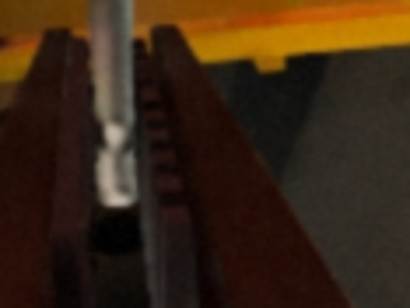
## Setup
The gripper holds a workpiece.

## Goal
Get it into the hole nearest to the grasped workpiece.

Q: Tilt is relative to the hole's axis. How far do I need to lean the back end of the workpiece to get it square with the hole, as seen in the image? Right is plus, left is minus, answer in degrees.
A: -4°
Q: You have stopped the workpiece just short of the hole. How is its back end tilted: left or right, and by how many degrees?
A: Right, 4°
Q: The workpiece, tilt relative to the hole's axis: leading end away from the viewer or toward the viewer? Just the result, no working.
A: toward
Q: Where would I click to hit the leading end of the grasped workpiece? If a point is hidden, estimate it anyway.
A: (117, 199)
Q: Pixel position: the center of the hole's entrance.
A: (117, 234)
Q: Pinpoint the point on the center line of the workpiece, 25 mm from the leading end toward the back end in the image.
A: (111, 39)
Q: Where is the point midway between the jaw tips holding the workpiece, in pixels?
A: (113, 97)
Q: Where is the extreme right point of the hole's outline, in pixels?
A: (148, 230)
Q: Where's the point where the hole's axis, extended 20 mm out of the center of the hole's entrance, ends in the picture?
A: (104, 127)
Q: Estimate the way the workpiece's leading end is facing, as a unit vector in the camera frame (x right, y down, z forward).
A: [0.04, 0.96, 0.27]
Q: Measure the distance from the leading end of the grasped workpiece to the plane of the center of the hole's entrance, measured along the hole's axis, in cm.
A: 0.7 cm
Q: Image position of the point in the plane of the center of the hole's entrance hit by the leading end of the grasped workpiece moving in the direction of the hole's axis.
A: (121, 234)
